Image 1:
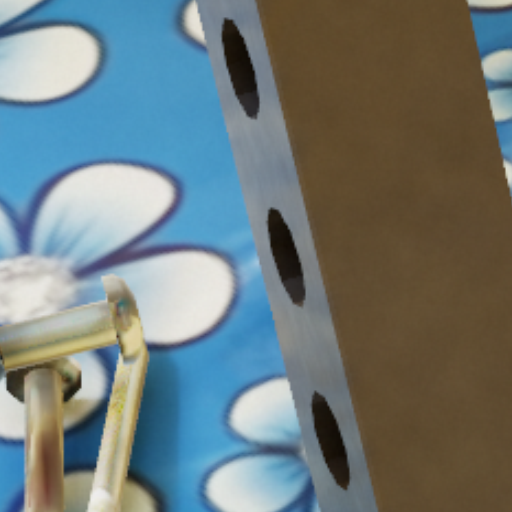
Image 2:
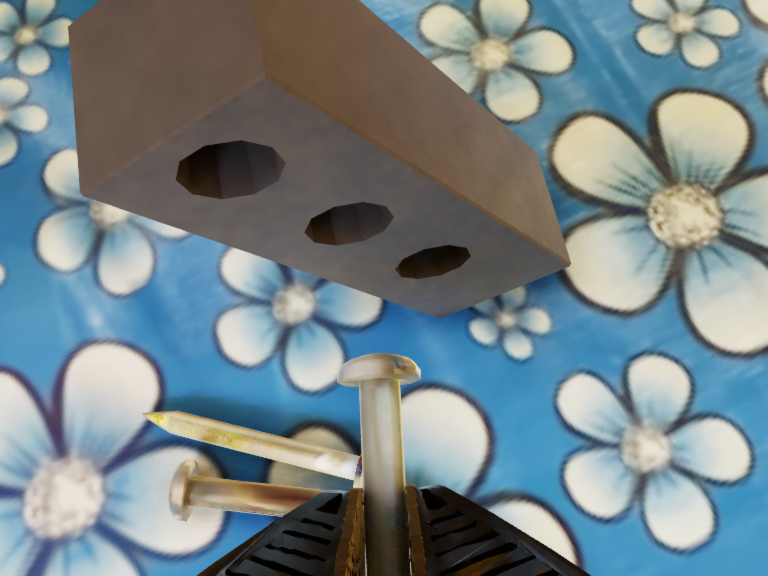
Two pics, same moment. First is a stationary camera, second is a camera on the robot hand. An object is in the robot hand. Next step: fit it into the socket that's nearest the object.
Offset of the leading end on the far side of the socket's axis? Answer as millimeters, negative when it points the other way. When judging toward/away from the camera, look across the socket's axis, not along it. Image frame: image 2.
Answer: 2.0
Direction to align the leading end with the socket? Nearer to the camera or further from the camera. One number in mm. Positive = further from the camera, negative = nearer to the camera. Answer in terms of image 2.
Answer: -2.0
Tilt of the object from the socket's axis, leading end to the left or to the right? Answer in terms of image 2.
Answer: Right
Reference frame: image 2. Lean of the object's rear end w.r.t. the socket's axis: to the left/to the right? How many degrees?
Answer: Left, 9°
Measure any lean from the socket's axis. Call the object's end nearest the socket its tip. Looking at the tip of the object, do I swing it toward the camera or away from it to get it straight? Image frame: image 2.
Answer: Away
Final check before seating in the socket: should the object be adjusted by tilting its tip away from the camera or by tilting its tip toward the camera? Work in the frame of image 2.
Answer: It should be adjusted by tilting its tip 5° away from the camera.
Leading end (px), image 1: (139, 314)
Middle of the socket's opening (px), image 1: (286, 257)
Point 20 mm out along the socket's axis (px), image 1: (136, 302)
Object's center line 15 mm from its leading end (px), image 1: (23, 344)
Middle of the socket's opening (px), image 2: (349, 224)
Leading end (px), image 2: (378, 356)
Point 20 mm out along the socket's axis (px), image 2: (376, 353)
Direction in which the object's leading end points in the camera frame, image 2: [-0.05, -0.96, 0.28]
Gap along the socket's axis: 19.9 mm
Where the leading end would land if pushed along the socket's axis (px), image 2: (351, 230)
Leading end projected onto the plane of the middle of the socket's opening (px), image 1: (287, 270)
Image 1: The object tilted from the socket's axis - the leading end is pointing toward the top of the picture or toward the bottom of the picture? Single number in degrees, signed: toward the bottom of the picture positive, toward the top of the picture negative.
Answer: 2
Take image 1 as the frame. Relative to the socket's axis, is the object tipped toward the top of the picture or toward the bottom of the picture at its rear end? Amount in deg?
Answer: Up, 2°
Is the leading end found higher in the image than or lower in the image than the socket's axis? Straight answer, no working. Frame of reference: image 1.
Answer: Lower
